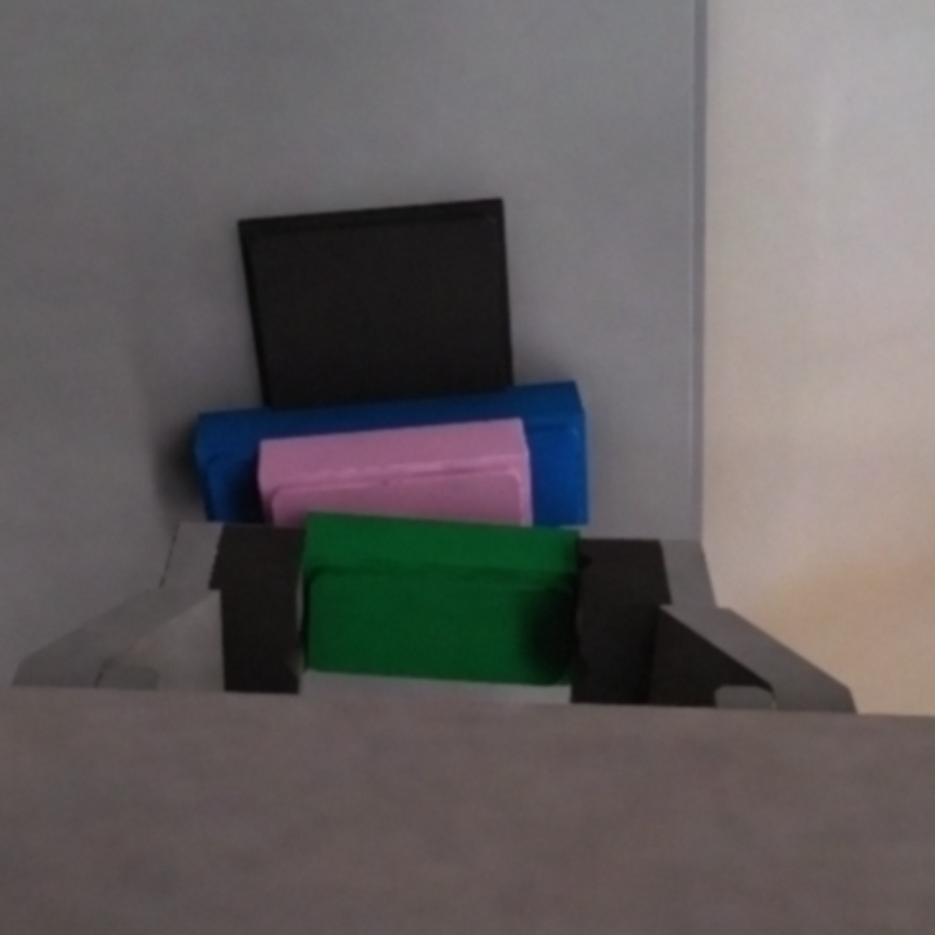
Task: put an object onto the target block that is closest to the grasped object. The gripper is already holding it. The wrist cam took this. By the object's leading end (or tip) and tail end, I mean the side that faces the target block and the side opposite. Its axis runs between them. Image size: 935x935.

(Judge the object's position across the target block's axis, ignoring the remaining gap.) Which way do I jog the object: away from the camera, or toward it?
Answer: toward

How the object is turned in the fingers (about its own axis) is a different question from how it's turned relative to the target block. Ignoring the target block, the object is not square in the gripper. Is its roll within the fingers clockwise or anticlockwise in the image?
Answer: Clockwise

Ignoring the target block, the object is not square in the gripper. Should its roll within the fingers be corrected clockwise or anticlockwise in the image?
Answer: Anticlockwise

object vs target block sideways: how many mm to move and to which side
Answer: 4.2 mm, left

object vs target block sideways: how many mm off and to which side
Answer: 4.2 mm, right

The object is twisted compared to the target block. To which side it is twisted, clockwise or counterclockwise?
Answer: Clockwise

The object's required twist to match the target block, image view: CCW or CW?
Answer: CCW

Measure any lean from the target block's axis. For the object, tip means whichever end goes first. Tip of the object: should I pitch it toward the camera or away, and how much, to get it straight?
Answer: Away, 2°

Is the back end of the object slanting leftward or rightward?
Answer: It slants leftward.

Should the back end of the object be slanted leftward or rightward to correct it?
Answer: It should be slanted rightward.

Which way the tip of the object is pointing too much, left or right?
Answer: It points too much to the right.
